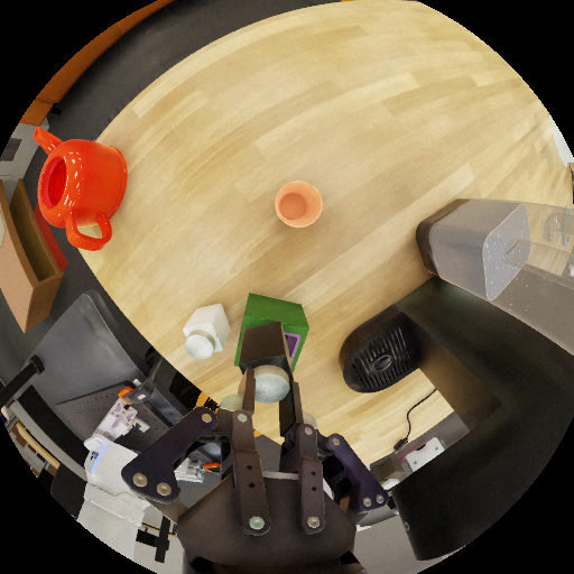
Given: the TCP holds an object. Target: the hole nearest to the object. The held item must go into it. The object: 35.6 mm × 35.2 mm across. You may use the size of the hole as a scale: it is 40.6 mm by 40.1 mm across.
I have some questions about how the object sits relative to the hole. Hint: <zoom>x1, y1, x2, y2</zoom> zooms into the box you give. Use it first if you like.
<zoom>190, 270, 340, 420</zoom>
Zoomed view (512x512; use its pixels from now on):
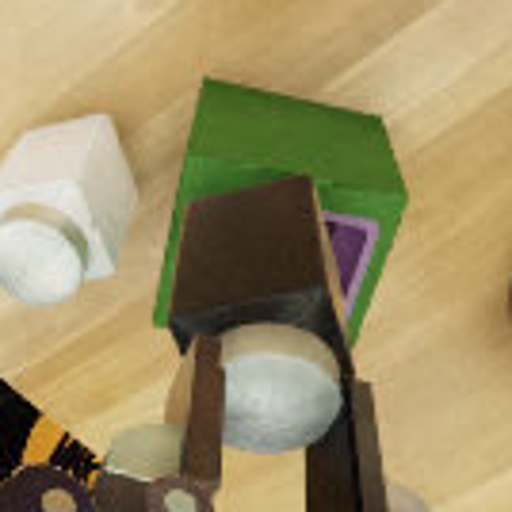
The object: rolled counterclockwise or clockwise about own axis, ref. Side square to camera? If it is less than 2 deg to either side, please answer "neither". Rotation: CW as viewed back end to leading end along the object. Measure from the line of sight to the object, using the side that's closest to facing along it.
Counterclockwise
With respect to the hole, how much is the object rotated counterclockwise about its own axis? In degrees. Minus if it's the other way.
+28
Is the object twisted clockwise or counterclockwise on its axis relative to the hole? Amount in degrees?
Counterclockwise, 28 deg
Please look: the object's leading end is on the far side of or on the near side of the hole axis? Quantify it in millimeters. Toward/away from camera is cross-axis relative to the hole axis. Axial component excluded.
Near side, 15.3 mm
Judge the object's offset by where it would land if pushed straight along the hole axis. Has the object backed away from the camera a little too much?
No
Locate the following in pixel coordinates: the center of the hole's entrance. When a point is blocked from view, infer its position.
[284, 272]
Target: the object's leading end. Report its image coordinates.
[262, 238]
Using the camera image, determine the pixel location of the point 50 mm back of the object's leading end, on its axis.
[266, 360]
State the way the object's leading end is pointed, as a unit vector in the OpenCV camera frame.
[-0.09, -0.33, 0.94]
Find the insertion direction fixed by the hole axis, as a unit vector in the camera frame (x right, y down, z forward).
[-0.08, -0.32, 0.94]
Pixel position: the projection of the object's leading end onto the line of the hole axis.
[285, 282]
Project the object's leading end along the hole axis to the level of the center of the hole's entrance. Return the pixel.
[263, 228]
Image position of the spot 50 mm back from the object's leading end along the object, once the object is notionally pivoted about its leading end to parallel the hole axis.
[262, 359]
